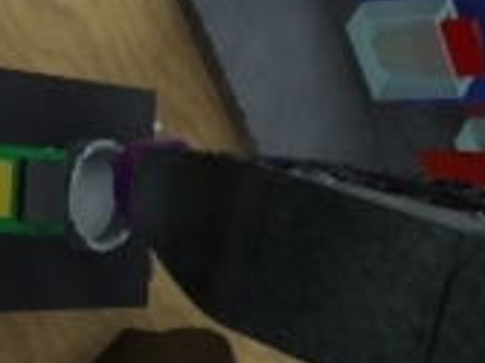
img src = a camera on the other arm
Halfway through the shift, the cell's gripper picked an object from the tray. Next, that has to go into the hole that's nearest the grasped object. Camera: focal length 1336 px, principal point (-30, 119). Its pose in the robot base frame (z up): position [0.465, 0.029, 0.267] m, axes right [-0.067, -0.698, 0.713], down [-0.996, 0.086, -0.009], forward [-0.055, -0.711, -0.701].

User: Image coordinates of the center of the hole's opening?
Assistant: (105, 195)

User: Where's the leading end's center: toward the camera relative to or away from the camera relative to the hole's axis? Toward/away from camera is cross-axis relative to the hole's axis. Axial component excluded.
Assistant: Away

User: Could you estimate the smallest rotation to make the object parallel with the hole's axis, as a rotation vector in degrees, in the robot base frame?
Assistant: [1, -1, 0]

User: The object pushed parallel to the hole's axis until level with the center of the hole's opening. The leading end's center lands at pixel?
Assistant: (112, 183)

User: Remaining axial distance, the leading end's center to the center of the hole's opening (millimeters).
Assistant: 6.8 mm

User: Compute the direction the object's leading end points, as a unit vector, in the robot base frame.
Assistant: [-0.01, -0.02, -1.00]

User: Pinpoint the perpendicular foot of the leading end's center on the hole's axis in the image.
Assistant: (132, 196)

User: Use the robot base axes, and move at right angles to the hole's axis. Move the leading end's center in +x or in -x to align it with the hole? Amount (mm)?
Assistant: -x, 2.1 mm

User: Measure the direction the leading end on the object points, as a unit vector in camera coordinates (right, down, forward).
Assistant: [-0.70, 0.02, 0.72]

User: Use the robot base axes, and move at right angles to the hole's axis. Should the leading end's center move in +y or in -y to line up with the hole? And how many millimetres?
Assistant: +y, 2.6 mm

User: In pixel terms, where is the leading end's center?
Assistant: (139, 184)
